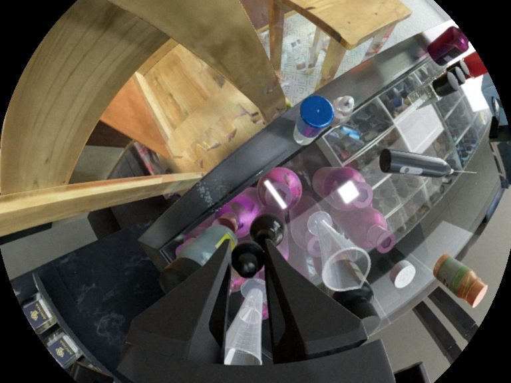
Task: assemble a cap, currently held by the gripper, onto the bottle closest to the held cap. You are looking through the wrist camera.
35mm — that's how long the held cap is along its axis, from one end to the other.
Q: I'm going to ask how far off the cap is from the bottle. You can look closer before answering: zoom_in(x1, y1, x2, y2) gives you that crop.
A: zoom_in(180, 220, 290, 330)
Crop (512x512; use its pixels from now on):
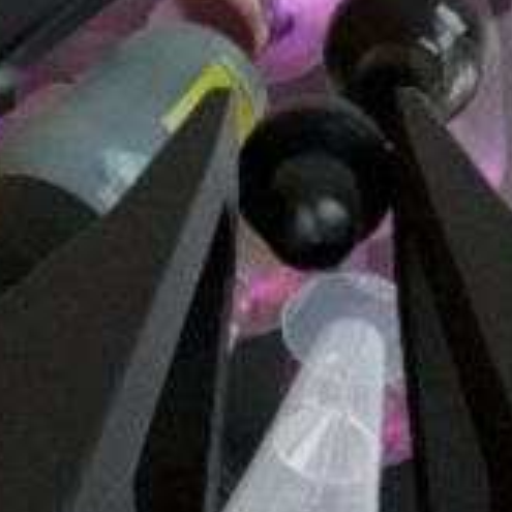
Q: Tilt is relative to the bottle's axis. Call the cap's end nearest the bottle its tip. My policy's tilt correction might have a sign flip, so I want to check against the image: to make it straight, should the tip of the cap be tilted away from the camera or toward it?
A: The tip should be tilted toward the camera.
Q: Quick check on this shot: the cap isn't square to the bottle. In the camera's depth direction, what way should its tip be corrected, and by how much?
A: Toward the camera, 17°
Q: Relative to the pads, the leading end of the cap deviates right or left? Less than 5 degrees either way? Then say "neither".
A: neither
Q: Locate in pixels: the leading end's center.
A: (315, 164)
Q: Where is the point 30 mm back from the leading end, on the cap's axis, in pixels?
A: (311, 224)
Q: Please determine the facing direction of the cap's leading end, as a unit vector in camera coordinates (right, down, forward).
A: [-0.03, 0.12, 0.99]
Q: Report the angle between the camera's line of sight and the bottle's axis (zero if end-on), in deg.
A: 24 degrees
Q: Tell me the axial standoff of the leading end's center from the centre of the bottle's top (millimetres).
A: 31.3 mm
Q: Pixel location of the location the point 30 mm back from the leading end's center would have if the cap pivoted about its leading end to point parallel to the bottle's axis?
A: (265, 277)
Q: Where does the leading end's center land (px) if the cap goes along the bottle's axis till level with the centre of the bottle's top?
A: (349, 86)
